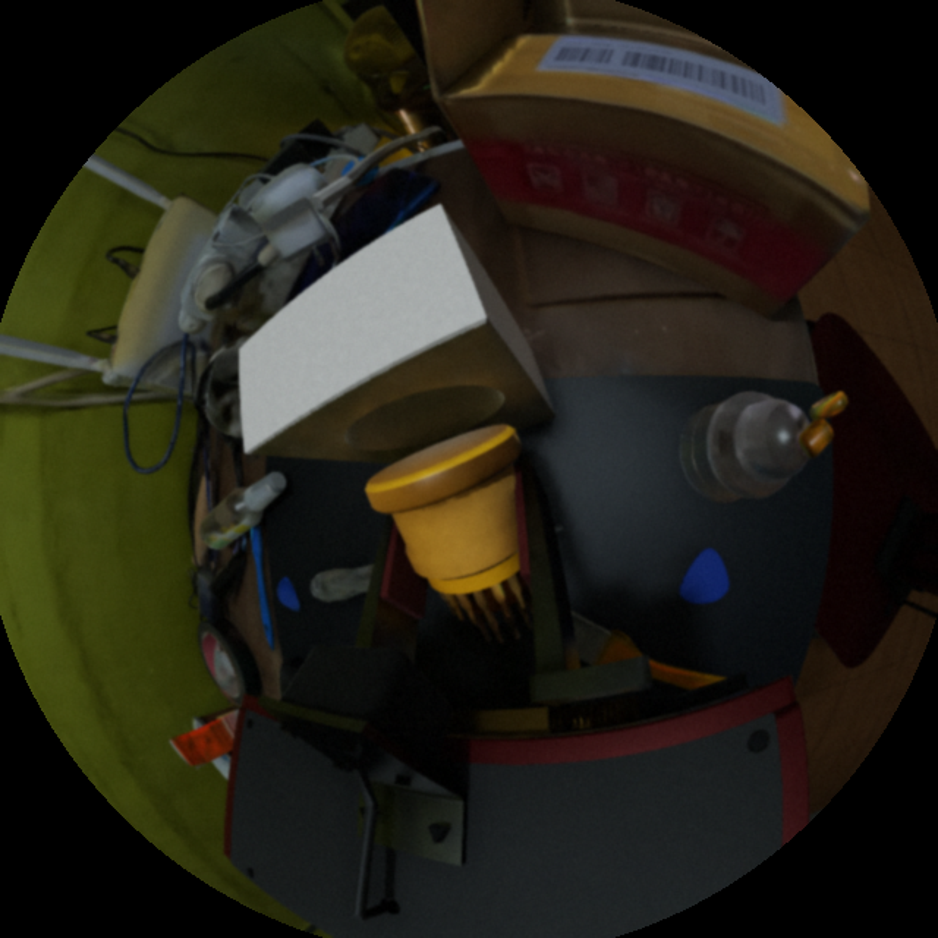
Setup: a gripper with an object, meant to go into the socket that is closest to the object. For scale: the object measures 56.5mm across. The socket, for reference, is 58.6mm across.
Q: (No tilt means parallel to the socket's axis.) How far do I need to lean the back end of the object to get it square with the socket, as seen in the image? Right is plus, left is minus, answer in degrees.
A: -7°

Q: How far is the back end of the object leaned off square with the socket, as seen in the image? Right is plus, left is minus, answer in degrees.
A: 7°

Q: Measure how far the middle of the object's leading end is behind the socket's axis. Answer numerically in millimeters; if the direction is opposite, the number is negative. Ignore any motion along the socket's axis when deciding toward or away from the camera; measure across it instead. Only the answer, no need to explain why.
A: -0.6

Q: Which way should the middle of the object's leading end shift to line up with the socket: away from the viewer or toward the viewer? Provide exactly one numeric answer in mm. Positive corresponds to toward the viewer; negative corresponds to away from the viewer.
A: -0.6

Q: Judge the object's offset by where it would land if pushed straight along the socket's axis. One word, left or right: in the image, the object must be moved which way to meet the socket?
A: left

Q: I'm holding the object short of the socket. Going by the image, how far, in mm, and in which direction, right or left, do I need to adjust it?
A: 1.2 mm, left

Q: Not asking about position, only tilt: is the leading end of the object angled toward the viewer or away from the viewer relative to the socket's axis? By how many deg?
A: toward, 19 degrees

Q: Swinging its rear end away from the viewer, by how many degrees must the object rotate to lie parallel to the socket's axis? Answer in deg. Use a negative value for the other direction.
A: -19
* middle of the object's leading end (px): (436,451)
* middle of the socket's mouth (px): (425,422)
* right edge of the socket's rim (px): (503,402)
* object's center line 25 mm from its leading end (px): (462,515)
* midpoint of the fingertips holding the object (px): (468,501)
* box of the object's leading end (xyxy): [364, 422, 511, 485]
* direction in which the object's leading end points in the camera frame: [-0.36, -0.91, -0.20]
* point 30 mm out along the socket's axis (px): (447,504)
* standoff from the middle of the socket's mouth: 11.5 mm
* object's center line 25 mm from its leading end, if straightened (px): (456,521)
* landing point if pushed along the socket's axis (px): (428,421)
